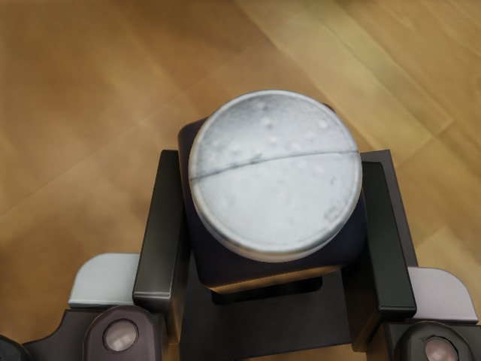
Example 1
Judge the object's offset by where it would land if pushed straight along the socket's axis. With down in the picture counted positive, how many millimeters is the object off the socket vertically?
-1.6 mm

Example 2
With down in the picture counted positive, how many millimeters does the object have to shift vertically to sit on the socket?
1.6 mm

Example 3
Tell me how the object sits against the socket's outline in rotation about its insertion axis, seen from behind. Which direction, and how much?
Counterclockwise, 3 degrees

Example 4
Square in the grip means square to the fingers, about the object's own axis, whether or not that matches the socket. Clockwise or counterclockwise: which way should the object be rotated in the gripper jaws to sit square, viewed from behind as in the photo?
Clockwise

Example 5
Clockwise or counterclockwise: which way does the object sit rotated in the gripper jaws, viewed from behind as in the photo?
Counterclockwise

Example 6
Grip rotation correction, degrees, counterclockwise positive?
-13°
